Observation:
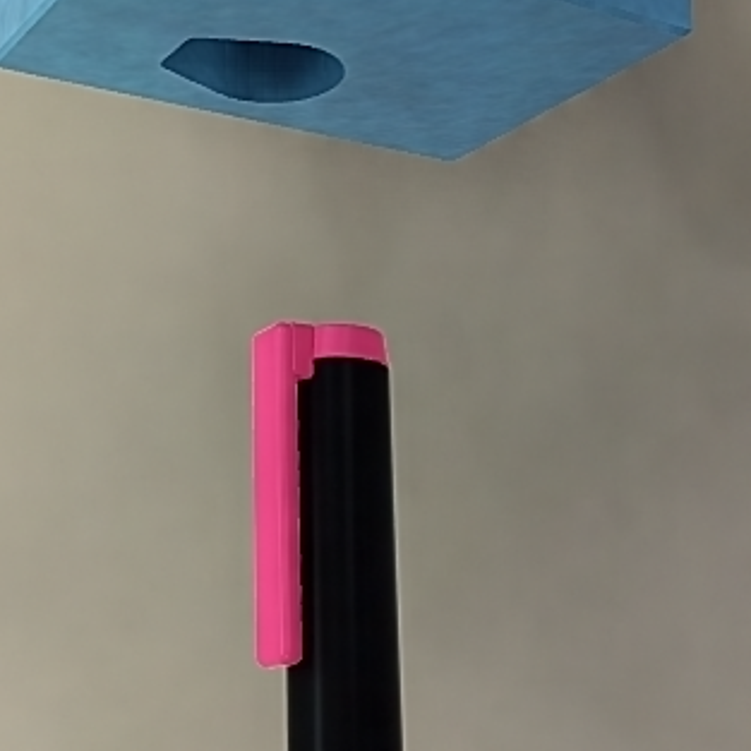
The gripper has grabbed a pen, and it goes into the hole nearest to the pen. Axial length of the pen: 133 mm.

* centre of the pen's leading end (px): (322, 334)
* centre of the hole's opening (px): (256, 70)
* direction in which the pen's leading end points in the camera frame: [-0.04, -0.98, 0.18]
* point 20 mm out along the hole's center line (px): (260, 256)
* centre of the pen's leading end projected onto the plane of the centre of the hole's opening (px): (314, 72)
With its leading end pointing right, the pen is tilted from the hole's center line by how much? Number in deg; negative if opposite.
0
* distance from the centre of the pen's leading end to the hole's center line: 6.0 mm
